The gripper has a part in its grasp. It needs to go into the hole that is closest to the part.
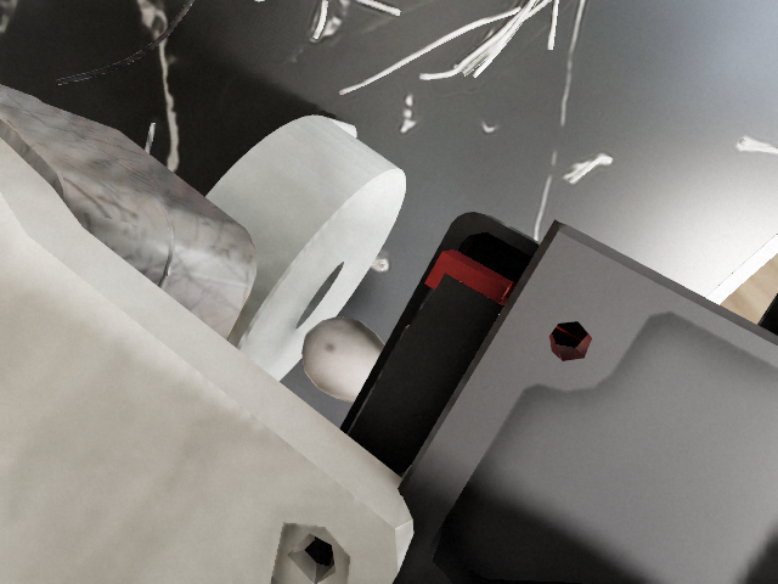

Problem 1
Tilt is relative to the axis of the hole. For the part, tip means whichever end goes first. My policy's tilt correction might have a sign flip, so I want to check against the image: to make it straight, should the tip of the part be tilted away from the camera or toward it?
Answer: The tip should be tilted toward the camera.
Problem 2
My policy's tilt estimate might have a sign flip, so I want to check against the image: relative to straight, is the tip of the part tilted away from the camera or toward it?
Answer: The tip is tilted away from the camera.
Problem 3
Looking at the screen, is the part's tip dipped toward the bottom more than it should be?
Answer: Yes
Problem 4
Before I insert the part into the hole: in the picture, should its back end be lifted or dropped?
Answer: Dropped
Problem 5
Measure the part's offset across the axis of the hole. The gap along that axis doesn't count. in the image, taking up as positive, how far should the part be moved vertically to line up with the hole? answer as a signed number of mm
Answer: +9 mm
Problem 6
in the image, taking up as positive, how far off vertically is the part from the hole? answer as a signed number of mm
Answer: -9 mm
